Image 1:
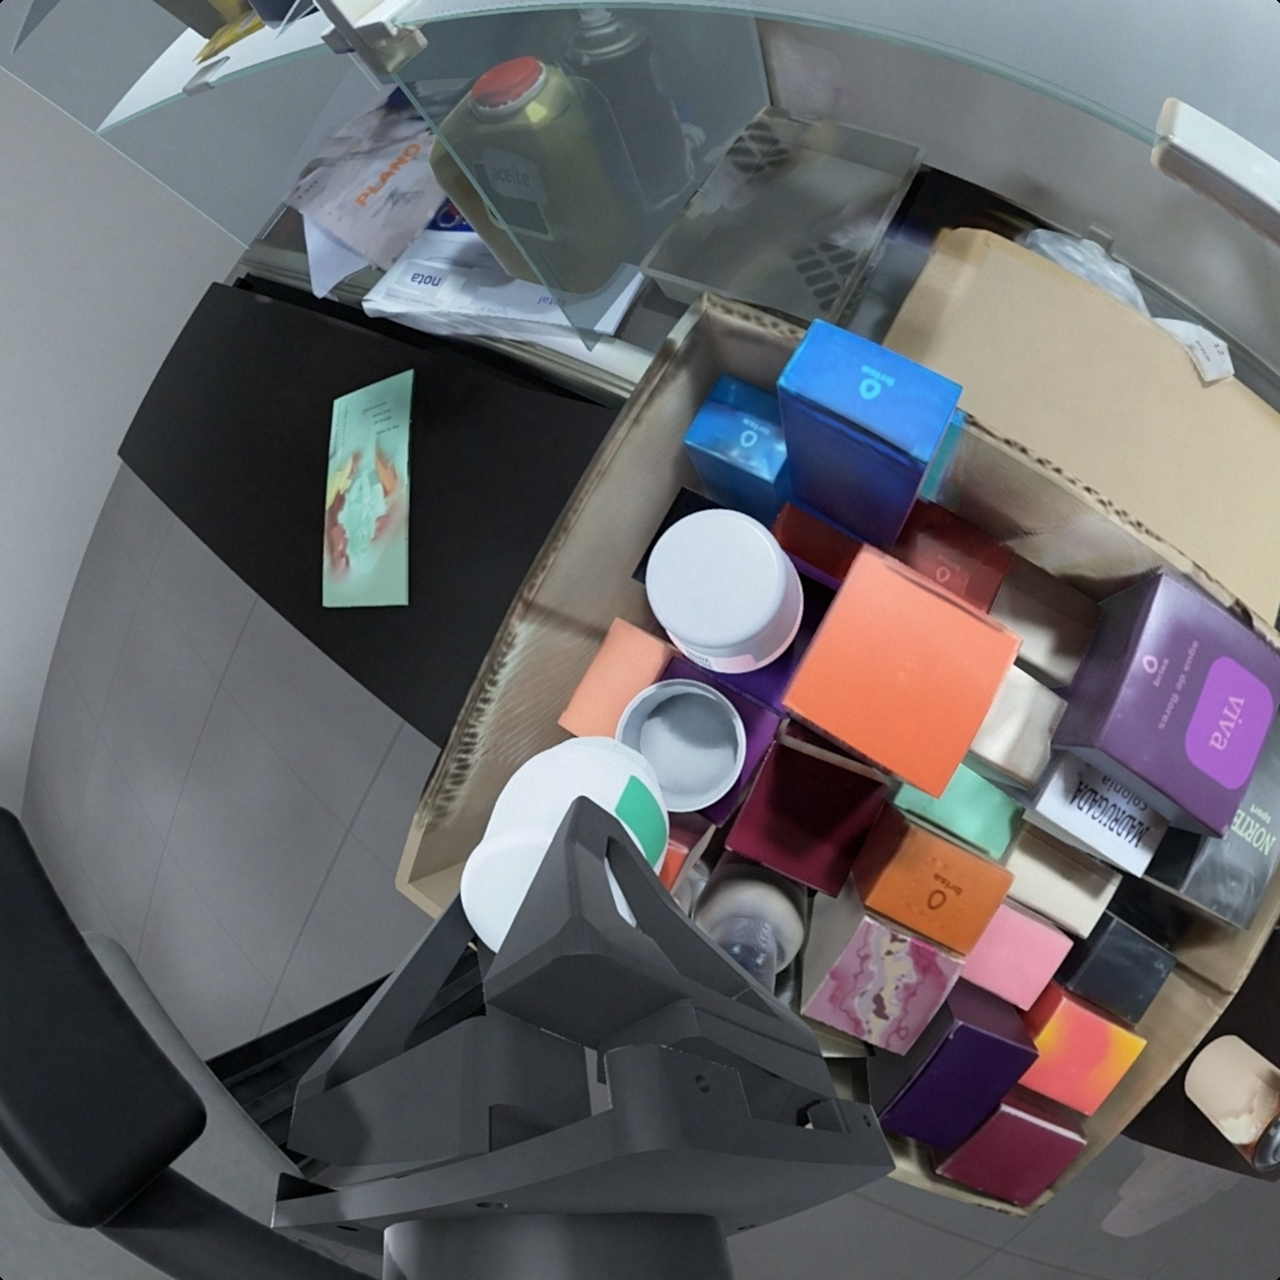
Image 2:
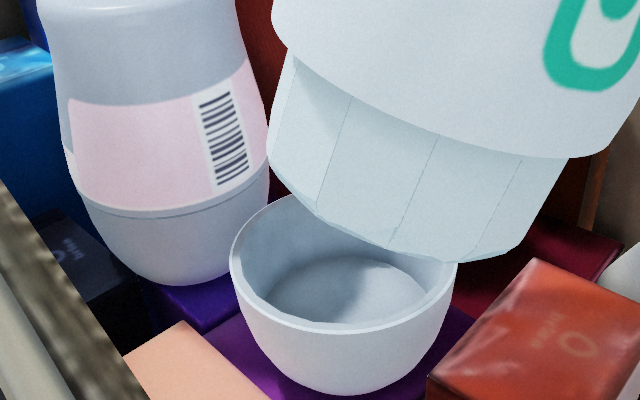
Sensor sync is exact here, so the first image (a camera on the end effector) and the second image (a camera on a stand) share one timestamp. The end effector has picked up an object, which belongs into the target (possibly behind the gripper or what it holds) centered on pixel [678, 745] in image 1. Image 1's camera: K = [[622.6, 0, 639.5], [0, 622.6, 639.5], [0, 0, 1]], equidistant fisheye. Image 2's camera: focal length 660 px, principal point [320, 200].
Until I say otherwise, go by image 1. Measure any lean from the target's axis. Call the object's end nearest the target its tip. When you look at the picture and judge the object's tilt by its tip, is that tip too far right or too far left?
The tip is too far left.
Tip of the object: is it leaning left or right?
Left.
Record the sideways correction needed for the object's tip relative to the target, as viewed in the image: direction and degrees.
Right, 7°
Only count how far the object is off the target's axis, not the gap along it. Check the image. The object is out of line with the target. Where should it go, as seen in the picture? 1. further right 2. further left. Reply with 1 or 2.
1
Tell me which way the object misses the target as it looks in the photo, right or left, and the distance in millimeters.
Left, 21.5 millimeters
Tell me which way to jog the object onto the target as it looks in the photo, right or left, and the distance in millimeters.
Right, 21.5 millimeters
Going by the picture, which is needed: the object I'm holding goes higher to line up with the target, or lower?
higher
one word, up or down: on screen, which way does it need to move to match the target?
up
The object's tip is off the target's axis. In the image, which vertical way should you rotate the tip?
Down
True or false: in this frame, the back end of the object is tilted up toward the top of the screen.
False
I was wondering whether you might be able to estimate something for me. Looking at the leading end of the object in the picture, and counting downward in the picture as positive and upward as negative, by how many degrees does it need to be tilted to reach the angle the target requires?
+18°
